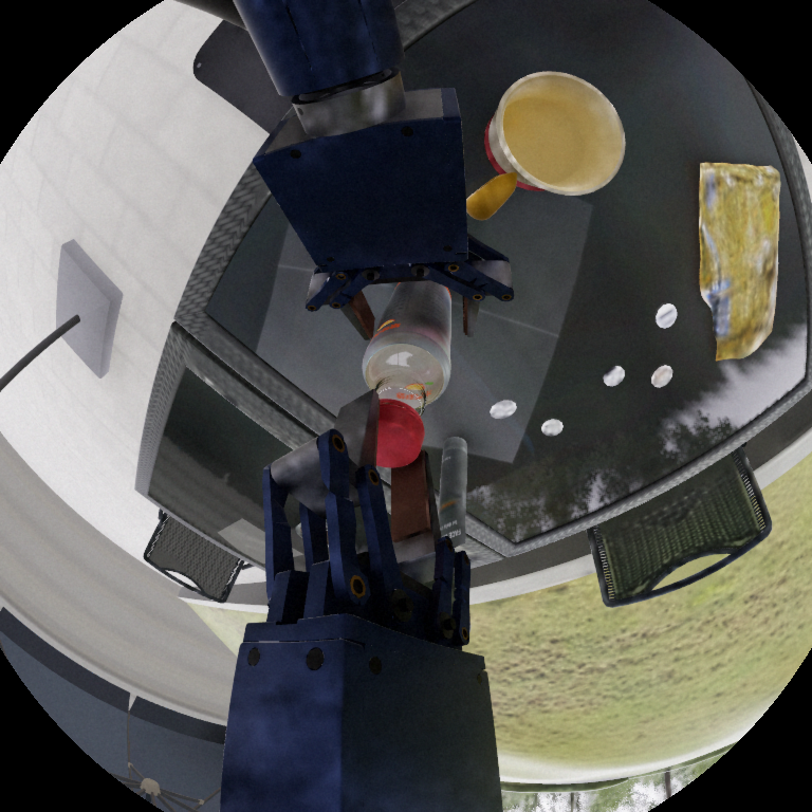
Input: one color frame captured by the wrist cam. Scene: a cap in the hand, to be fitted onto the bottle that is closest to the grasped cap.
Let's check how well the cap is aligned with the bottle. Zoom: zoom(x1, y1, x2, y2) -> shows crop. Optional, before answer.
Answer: zoom(330, 370, 450, 490)
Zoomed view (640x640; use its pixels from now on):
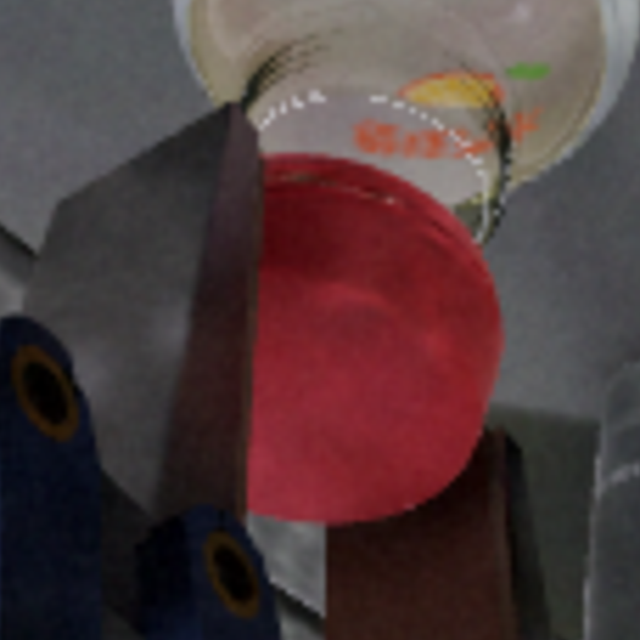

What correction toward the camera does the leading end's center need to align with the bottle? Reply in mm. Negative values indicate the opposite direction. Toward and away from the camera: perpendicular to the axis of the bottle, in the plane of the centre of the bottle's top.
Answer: 2.7

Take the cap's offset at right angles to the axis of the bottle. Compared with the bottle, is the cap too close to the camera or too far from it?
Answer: Too far

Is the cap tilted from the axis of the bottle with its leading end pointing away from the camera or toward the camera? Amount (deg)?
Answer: 1° toward

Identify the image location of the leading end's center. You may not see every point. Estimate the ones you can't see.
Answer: [320, 284]

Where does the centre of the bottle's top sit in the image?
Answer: [360, 199]

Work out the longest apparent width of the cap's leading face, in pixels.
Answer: 355

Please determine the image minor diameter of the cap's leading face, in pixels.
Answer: 253

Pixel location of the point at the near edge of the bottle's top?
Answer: [385, 91]

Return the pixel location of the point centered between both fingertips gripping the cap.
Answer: [300, 340]

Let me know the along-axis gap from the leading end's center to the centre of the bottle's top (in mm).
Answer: 11.5

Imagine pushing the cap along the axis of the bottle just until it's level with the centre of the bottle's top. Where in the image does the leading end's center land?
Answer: [337, 212]

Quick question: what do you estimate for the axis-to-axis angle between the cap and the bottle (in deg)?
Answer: 1
